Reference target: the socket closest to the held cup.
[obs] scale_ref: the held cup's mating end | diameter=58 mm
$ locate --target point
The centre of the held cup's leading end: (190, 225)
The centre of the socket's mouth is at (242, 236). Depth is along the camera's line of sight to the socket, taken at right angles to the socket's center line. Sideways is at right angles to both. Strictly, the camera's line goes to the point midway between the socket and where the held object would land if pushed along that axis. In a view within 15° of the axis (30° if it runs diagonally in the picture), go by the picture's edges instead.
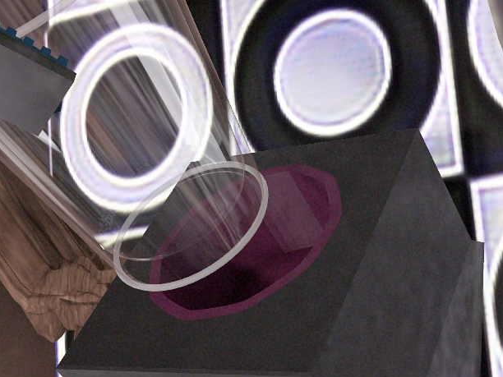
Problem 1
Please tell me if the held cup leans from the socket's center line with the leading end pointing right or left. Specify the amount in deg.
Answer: 0 deg
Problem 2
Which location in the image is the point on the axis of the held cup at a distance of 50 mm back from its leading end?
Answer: (102, 97)
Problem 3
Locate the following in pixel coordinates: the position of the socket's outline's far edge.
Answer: (214, 198)
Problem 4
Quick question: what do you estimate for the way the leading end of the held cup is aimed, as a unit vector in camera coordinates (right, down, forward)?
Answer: [0.43, 0.70, 0.58]
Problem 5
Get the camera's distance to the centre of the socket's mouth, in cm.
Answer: 27.4 cm
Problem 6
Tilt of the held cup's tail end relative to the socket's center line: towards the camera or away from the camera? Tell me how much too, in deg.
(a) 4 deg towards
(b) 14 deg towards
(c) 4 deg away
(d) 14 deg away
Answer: a
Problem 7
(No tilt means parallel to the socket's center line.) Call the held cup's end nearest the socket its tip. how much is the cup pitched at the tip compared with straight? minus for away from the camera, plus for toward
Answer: -4°
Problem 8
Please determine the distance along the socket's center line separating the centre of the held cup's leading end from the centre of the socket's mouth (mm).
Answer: 13.2 mm
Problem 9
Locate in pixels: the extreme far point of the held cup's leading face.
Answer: (166, 186)
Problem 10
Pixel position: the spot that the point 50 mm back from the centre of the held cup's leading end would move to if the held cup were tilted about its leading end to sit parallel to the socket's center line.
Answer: (98, 93)
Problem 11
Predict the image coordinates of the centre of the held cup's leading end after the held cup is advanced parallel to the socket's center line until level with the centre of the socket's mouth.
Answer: (212, 255)
